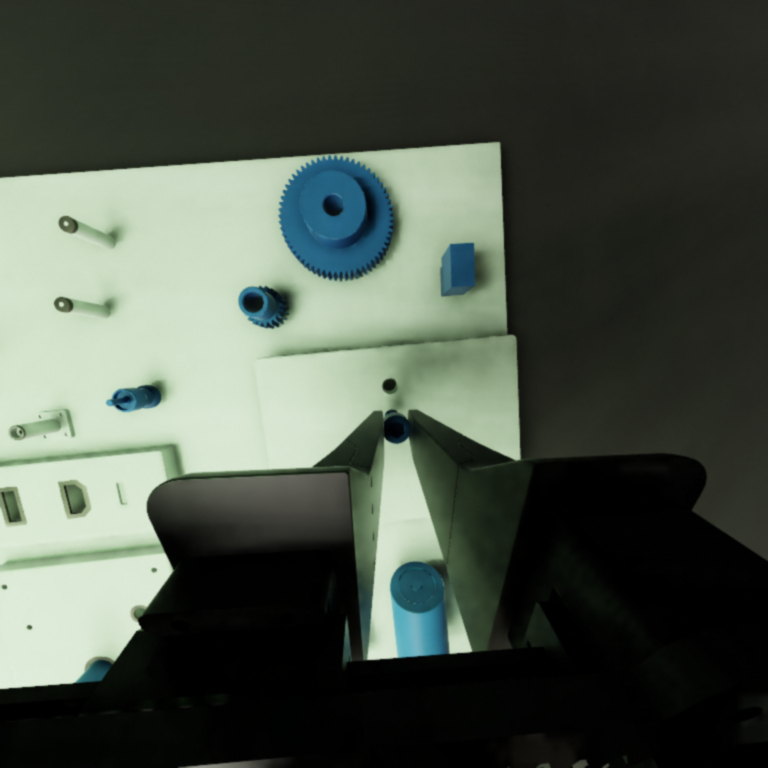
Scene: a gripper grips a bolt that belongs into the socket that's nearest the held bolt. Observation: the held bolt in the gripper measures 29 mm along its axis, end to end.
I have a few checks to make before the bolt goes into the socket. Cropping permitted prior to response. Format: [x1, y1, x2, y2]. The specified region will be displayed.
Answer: [330, 360, 440, 470]
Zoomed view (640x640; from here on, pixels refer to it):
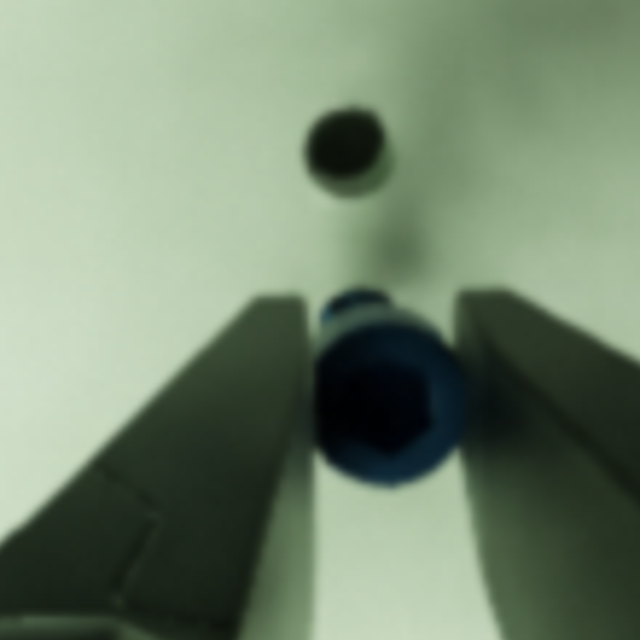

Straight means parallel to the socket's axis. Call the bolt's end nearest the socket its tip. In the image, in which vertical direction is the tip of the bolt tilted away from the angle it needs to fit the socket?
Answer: Down

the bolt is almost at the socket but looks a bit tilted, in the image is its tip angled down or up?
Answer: its tip is angled down.

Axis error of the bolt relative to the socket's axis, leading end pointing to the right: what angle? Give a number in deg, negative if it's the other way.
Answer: 0

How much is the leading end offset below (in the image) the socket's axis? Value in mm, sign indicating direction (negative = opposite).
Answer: 16.3

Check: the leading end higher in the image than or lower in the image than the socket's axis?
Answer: lower

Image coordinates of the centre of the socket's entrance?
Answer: (350, 152)

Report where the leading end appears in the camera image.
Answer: (359, 328)

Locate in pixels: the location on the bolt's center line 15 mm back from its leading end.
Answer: (371, 365)

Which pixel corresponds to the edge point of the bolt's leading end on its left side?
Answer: (316, 329)

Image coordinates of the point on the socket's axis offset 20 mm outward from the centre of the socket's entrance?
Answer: (365, 178)

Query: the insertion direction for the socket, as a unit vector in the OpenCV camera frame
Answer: [-0.03, -0.10, 0.99]

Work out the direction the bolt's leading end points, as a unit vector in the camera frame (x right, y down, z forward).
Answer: [-0.03, -0.07, 1.00]

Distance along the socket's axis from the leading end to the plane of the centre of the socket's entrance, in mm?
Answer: Can't tell exactly when looking along the axis: probably 4 to 19 mm. A side view would help.

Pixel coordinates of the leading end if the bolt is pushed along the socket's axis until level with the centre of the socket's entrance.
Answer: (355, 313)

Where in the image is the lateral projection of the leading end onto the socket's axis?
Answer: (354, 159)

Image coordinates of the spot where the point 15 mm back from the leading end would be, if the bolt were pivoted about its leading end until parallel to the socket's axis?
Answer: (371, 371)
